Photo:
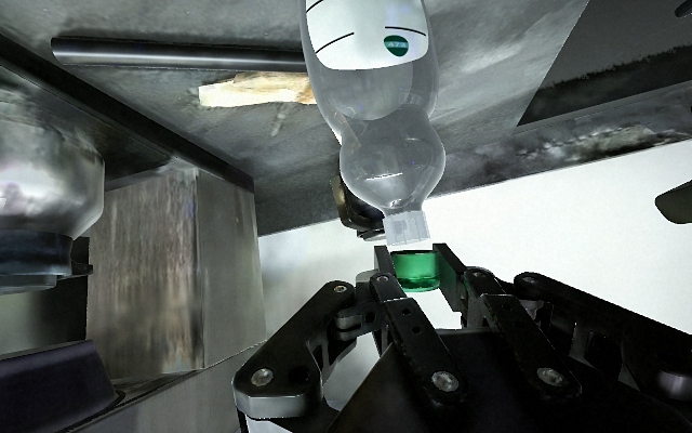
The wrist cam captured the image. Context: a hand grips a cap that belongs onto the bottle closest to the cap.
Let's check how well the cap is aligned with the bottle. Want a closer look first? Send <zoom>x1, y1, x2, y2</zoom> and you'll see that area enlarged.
<zoom>340, 210, 450, 320</zoom>
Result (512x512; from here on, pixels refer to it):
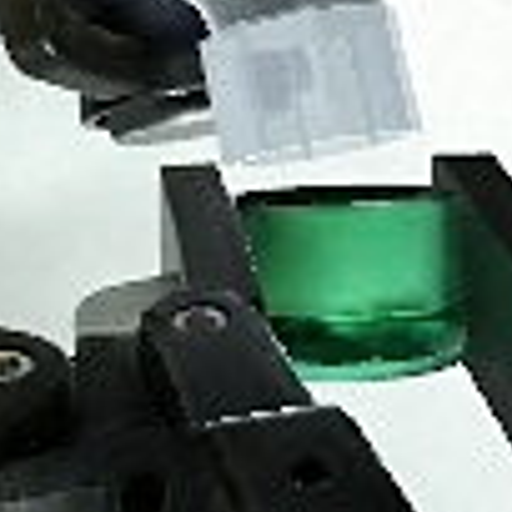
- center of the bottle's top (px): [323, 150]
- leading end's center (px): [330, 193]
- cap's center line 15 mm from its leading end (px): [338, 316]
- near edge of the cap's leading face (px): [329, 204]
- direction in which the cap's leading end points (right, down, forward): [-0.06, -1.00, 0.05]
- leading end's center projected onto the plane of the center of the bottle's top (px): [321, 149]
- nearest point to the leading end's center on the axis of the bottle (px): [332, 193]
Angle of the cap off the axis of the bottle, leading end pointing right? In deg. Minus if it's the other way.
7.8
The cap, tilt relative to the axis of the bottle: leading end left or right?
right
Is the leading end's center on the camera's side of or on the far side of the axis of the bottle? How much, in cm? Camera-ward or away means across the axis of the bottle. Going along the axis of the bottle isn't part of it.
Can't tell exactly from this view: somewhere between 0.80 cm to the camera's side and 2.00 cm to the far side. A closer look or another angle would help.
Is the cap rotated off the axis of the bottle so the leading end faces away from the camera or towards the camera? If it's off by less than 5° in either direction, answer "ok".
towards
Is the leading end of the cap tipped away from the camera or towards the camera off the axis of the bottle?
towards
